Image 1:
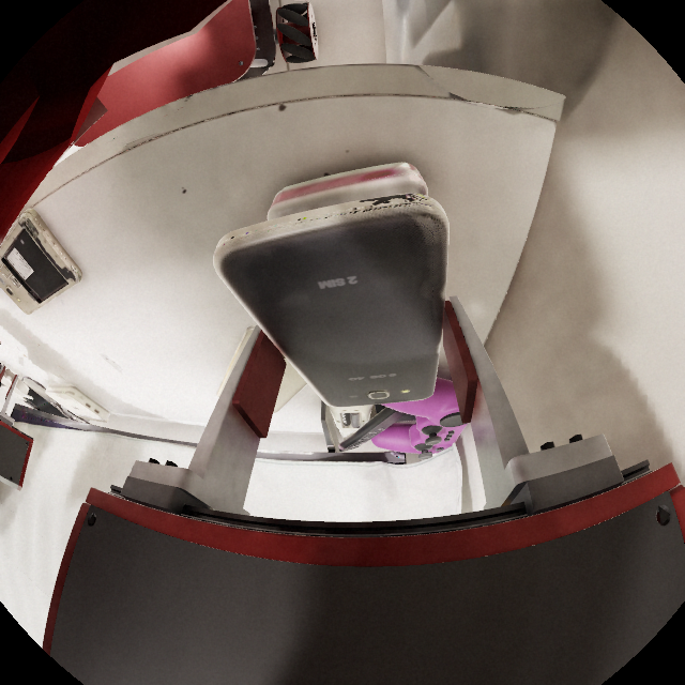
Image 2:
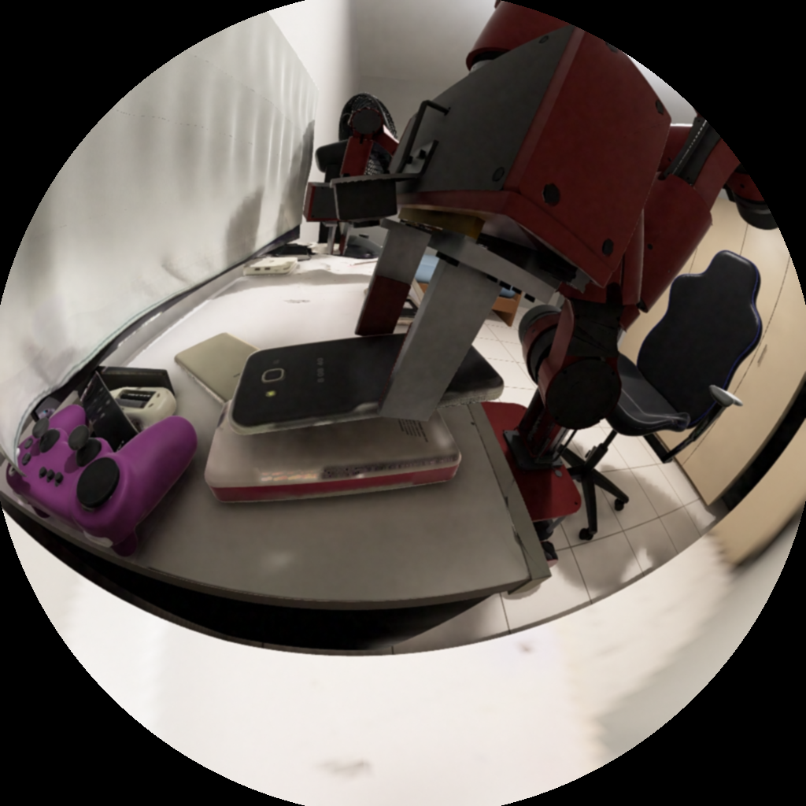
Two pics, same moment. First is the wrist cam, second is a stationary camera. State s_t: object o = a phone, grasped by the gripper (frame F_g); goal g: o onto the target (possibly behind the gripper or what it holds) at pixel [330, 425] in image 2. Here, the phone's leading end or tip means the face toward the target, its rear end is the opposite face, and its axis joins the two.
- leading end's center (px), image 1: (361, 339)
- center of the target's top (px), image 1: (373, 314)
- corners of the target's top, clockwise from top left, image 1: (268, 218), (421, 186), (430, 372), (346, 382)
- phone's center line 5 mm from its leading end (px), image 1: (361, 348)
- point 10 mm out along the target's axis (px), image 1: (374, 328)
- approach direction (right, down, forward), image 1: [0.02, -0.80, 0.60]
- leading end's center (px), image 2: (364, 376)
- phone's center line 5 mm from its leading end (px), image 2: (363, 369)
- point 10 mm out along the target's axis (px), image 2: (330, 412)
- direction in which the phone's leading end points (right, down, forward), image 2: [-0.04, 0.77, 0.63]
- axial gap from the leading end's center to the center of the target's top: 32.0 mm
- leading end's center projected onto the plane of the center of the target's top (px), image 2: (361, 418)
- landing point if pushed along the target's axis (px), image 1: (359, 291)
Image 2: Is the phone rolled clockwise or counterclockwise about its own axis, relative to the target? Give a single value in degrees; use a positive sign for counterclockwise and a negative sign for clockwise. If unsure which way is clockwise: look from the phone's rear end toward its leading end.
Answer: -1
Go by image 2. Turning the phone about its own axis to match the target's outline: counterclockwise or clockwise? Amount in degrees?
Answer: counterclockwise, 1°
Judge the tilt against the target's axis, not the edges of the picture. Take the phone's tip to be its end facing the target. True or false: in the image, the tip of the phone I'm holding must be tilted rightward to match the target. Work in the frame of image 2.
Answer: False
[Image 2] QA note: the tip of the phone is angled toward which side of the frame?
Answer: Right
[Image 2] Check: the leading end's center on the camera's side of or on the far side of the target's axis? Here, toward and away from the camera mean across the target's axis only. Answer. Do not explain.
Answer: far side
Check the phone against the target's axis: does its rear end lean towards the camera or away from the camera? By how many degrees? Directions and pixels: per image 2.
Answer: 0°
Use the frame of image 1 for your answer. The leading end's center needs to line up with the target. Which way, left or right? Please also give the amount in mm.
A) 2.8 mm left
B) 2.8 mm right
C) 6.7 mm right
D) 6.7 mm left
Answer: C
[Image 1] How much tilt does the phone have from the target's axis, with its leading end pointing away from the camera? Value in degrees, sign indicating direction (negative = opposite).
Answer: -7
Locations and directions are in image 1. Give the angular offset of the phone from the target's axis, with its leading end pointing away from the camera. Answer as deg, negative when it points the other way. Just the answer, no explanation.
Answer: -7
